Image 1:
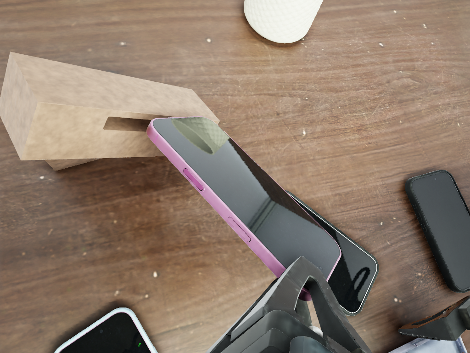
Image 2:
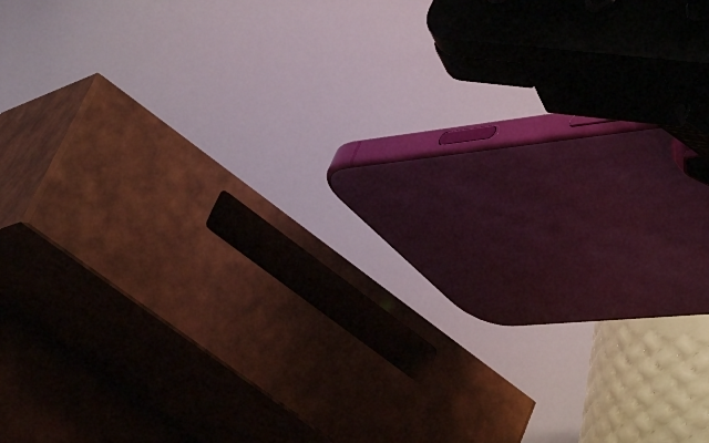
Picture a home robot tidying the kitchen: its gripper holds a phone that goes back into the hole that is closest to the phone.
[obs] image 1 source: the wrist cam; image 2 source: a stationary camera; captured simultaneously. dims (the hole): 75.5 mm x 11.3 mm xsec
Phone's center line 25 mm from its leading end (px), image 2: (473, 233)
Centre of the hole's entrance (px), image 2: (324, 289)
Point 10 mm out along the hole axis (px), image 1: (158, 134)
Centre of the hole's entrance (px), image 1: (151, 126)
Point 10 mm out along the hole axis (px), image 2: (348, 283)
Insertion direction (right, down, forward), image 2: [-0.59, 0.17, 0.79]

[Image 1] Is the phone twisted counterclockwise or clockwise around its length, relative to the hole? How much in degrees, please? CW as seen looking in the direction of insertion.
0°

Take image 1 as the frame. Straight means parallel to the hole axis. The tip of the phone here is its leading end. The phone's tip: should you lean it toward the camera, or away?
away

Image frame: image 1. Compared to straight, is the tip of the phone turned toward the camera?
Yes
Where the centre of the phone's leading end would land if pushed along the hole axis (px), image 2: (369, 248)
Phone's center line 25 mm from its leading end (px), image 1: (199, 143)
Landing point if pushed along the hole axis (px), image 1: (168, 108)
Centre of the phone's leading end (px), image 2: (400, 240)
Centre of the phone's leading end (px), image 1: (177, 120)
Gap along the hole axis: 13 mm
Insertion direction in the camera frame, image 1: [-0.59, -0.71, 0.38]

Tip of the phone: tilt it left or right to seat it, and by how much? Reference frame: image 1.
Right by 5°

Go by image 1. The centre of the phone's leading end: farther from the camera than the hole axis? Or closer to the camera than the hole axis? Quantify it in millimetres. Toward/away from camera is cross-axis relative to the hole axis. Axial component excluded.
4 mm closer

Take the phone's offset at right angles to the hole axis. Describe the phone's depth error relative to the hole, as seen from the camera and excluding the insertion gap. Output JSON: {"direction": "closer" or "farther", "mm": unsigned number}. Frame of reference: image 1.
{"direction": "closer", "mm": 4}

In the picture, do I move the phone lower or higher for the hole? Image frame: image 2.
Move it lower in the picture.

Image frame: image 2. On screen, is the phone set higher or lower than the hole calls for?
higher

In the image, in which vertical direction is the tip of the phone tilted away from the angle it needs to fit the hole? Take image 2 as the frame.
Up
